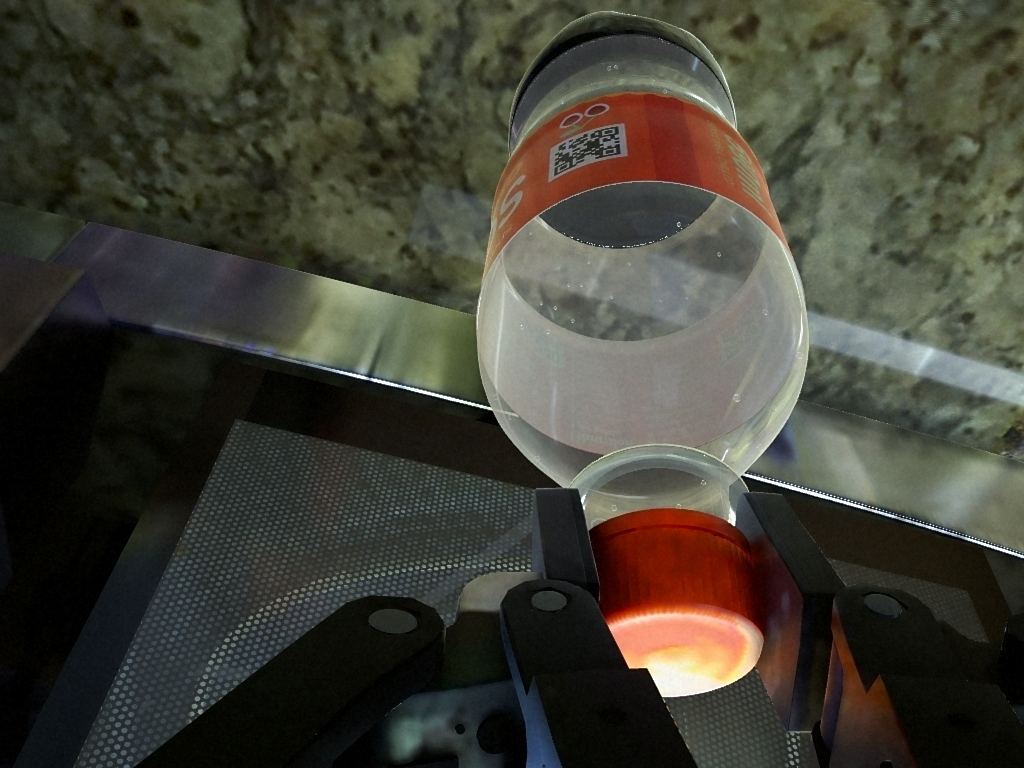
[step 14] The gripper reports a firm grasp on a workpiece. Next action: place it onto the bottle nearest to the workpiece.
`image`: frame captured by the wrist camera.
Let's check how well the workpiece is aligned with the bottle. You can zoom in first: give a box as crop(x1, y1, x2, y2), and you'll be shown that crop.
crop(540, 420, 850, 730)
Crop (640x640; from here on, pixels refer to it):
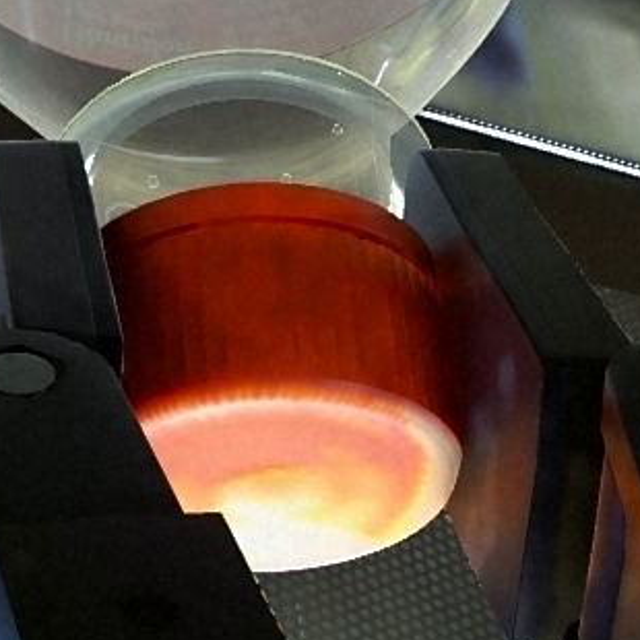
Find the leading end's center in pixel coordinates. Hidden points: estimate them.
(246, 292)
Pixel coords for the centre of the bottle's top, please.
(239, 215)
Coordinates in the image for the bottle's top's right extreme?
(444, 201)
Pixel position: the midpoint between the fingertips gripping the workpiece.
(228, 251)
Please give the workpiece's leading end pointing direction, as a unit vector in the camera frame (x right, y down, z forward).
[0.02, -0.73, 0.68]
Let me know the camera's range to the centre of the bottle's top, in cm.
17.0 cm
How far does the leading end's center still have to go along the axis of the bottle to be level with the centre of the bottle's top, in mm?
8.9 mm
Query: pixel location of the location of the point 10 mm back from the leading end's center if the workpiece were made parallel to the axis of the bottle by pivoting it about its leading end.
(255, 391)
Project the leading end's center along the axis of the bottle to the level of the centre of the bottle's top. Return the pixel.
(239, 213)
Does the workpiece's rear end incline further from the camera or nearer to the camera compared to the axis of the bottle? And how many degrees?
11° further
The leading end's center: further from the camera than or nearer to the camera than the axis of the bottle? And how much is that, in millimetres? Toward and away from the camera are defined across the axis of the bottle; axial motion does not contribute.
0.3 mm nearer
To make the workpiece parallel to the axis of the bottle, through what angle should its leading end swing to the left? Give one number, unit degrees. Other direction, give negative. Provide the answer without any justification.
0
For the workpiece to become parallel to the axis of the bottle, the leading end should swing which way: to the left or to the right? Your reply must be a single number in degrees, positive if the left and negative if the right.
0
